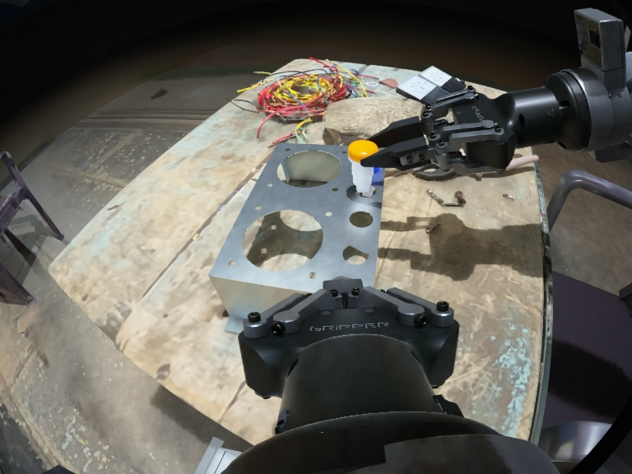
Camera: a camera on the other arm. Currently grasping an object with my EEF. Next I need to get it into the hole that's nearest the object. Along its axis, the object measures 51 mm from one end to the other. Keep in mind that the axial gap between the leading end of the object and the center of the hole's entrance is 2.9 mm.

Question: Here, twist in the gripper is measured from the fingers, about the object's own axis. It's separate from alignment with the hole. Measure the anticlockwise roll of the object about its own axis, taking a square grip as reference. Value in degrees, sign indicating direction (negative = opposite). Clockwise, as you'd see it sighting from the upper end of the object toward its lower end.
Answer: 8

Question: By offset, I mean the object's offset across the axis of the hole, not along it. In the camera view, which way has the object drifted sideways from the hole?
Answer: To the left

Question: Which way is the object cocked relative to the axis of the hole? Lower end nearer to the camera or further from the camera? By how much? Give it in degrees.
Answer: 1° further
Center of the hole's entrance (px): (365, 190)
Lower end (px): (362, 188)
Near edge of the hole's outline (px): (365, 197)
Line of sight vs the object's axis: 50°
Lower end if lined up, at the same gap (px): (365, 188)
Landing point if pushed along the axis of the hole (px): (362, 190)
